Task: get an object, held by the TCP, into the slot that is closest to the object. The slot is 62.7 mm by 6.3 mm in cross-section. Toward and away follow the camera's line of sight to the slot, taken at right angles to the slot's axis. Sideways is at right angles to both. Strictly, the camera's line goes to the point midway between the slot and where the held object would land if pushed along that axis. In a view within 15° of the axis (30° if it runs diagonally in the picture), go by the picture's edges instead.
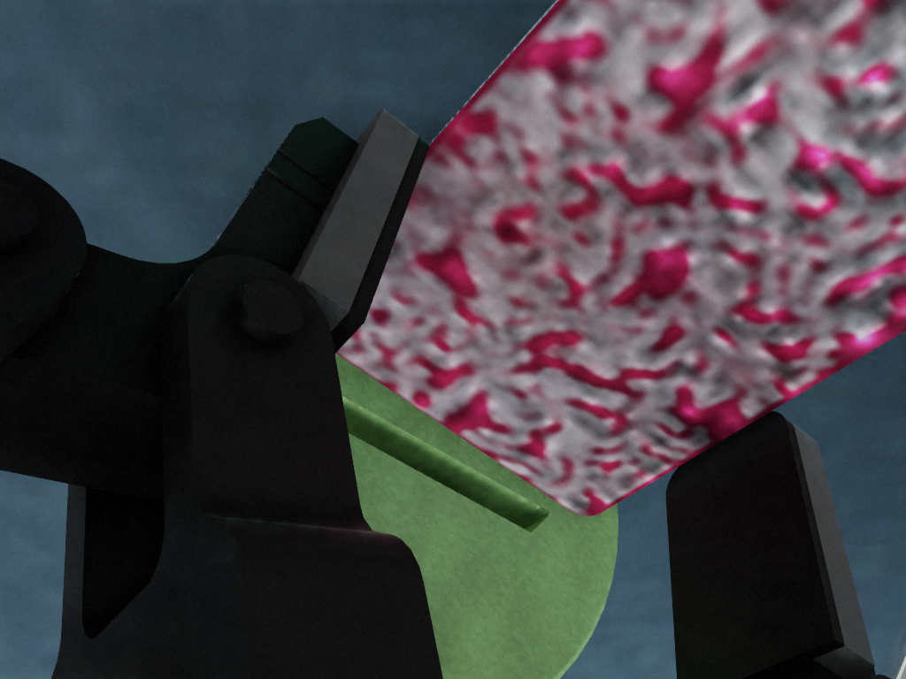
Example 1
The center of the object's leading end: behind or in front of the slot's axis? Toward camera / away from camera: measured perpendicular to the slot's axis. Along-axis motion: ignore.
In front

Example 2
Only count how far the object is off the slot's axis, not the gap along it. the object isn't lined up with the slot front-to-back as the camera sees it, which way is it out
forward, toward the camera

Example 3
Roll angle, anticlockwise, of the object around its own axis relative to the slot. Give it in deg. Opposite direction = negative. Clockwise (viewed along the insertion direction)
-0.2

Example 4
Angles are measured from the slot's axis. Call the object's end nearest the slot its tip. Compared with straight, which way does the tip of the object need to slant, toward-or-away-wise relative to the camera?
Away from the camera

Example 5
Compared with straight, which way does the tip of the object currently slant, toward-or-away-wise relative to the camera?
Toward the camera

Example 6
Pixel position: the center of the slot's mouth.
(411, 450)

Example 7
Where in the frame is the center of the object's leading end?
(447, 424)

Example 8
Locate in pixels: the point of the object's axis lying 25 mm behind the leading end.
(559, 334)

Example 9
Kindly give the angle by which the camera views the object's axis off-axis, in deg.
51.1 degrees

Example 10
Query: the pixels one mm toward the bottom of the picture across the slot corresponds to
5.3

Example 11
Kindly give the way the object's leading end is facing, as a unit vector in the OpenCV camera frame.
[-0.61, 0.55, 0.57]

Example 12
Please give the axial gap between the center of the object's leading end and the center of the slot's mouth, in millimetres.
30 mm

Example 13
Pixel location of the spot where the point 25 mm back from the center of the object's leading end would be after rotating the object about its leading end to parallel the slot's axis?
(539, 350)

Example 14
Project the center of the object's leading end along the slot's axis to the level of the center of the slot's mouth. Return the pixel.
(367, 488)

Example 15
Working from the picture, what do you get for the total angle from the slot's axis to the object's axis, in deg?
13.3 degrees
